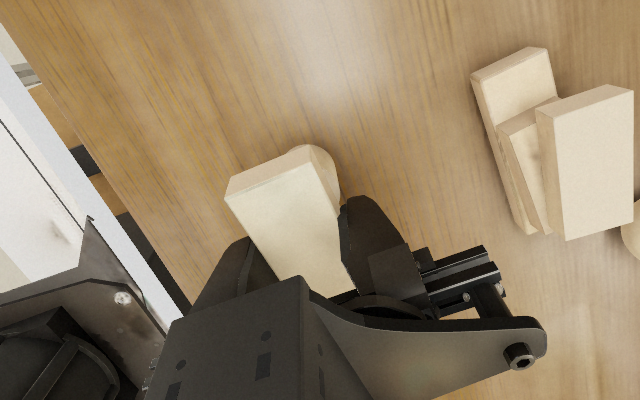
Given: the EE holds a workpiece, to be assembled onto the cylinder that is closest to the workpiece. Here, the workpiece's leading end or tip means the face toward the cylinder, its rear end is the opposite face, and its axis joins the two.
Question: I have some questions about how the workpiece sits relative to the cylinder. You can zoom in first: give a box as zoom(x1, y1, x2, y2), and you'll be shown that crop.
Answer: zoom(170, 110, 400, 340)
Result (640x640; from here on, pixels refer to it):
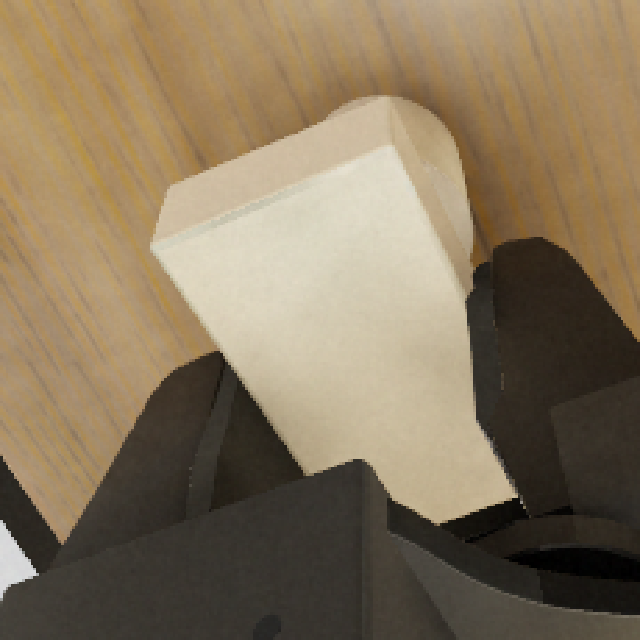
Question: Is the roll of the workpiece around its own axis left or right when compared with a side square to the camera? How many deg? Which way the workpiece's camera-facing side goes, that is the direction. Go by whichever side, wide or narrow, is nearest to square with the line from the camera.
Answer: 23.3° left
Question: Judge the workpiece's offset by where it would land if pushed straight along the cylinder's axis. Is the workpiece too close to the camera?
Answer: Yes.
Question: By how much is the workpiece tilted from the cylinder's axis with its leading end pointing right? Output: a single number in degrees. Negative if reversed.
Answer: -1.0
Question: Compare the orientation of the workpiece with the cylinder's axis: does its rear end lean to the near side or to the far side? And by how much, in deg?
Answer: 5.4° to the far side
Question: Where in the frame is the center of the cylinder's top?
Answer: (385, 238)
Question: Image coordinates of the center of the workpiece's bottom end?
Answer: (379, 324)
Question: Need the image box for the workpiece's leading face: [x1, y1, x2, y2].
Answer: [166, 91, 558, 506]
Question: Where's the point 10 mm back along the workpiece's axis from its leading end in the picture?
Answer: (381, 370)
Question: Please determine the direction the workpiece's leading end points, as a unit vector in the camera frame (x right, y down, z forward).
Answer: [-0.05, -0.52, 0.85]
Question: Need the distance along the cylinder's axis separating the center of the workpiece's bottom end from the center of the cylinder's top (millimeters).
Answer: 30.4
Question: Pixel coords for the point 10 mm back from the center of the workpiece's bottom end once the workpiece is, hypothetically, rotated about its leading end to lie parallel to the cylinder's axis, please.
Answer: (379, 364)
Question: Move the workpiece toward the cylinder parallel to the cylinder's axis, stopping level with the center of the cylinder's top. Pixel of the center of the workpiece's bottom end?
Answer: (379, 230)
